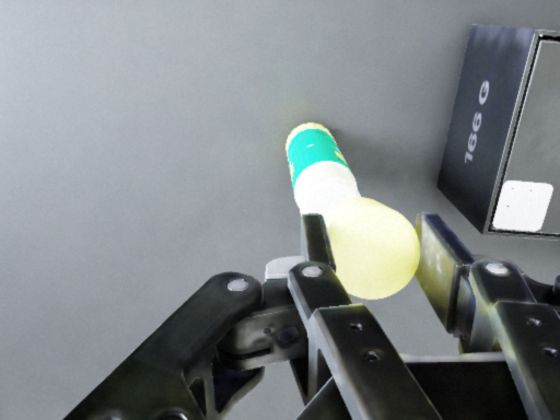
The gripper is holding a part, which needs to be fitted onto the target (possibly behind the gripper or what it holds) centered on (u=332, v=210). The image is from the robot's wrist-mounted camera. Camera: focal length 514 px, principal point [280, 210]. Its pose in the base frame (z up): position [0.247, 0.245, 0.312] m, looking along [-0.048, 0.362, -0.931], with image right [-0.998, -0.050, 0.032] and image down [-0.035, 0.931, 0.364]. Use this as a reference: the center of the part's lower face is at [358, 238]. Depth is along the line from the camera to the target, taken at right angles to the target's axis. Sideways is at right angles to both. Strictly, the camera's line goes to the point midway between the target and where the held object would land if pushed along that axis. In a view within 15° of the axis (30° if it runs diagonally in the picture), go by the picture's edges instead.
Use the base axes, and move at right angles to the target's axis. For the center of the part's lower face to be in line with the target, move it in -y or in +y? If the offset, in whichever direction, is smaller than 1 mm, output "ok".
ok
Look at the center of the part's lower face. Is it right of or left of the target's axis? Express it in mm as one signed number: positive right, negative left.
6
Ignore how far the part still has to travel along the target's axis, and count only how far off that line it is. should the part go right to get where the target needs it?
no
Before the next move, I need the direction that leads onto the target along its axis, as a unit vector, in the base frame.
[0.00, 0.00, -1.00]
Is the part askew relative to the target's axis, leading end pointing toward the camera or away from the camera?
Away
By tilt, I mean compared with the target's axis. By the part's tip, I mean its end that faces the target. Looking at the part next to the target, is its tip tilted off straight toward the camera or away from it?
Its tip is tilted off away from the camera.
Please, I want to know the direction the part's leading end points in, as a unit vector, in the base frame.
[-0.02, 0.25, -0.97]
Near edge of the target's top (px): [322, 184]
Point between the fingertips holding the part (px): [367, 239]
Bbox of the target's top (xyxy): [302, 182, 361, 237]
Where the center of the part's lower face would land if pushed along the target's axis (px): [346, 210]
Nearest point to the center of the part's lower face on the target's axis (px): [342, 239]
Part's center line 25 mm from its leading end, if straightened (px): [371, 270]
